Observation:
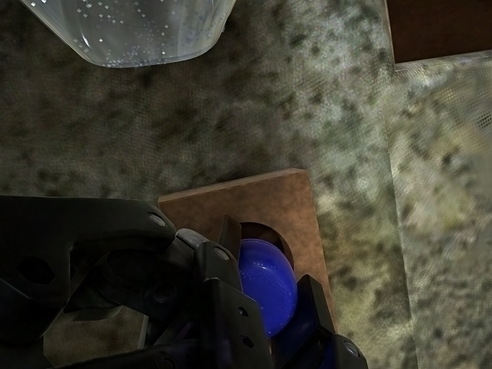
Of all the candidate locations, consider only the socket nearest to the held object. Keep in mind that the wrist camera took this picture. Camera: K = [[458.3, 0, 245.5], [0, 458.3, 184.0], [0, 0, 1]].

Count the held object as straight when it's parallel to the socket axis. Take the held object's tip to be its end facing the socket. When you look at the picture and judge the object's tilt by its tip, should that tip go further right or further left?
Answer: The tip should go further left.
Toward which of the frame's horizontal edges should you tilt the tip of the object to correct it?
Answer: Toward the bottom edge
